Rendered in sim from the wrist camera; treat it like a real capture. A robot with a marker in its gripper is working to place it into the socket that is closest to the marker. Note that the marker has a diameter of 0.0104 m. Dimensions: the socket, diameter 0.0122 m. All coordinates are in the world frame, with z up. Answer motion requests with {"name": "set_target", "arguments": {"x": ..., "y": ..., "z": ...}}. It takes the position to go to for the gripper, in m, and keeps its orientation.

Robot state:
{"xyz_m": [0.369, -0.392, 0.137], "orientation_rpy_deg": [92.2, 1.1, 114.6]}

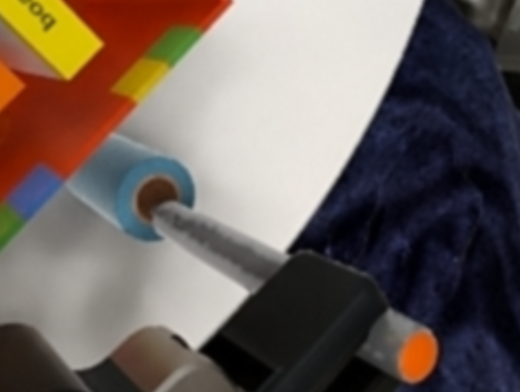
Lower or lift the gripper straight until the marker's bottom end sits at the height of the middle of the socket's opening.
{"name": "set_target", "arguments": {"x": 0.369, "y": -0.392, "z": 0.131}}

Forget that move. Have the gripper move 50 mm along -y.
{"name": "set_target", "arguments": {"x": 0.369, "y": -0.442, "z": 0.137}}
